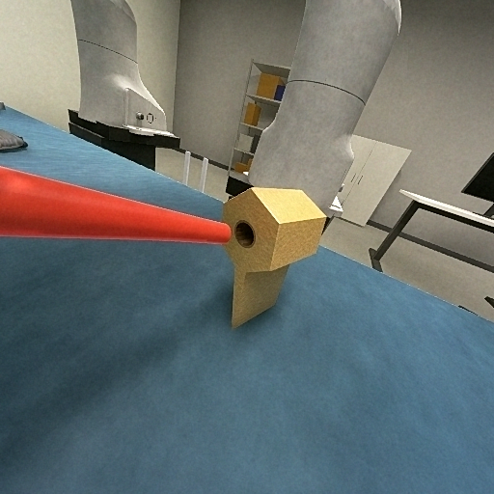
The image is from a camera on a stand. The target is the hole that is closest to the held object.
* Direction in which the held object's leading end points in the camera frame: [0.62, 0.06, 0.78]
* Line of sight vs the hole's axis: 48 deg
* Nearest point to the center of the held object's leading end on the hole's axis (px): (222,238)
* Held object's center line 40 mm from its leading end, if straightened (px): (93,254)
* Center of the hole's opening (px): (244,234)
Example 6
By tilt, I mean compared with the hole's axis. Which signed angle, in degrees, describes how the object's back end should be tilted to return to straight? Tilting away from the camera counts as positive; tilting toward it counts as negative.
+10°
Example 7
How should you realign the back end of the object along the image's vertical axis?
Tilt it down
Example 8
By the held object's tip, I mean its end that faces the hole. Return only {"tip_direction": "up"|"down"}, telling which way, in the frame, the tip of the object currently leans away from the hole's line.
{"tip_direction": "down"}
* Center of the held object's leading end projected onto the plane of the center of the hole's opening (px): (245,230)
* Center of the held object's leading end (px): (223,234)
